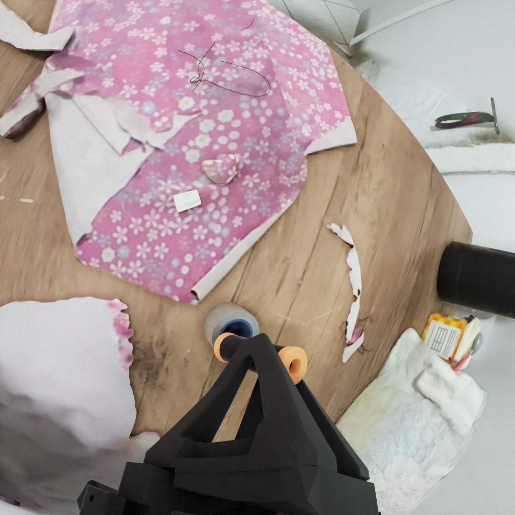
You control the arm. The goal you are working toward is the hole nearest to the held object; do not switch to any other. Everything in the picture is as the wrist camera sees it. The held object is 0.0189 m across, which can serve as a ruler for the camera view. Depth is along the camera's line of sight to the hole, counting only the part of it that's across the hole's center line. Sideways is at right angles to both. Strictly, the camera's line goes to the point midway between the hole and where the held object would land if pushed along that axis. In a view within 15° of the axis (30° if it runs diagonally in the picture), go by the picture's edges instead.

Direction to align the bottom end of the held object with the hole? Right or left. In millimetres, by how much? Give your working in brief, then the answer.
Leading end at (226, 347), hole at (236, 335)
Gap along the axis ≈ 6.8 mm
Pushed straight in, it lands at (222, 342)
Its miss has a component of 14.8 px left
Scale that way ≈ 1.51 px/mm
Offset = 14.8 / 1.51 = 9.8 mm
Answer: Right, 9.8 mm
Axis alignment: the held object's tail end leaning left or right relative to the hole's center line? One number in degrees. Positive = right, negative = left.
19
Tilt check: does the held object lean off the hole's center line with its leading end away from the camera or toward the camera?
Away
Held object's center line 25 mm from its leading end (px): (251, 354)
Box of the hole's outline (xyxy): [221, 321, 250, 349]
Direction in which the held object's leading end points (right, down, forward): [-0.65, 0.10, 0.75]
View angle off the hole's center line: 34°
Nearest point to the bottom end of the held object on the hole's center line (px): (240, 340)
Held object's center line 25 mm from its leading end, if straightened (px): (242, 367)
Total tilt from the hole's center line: 19°
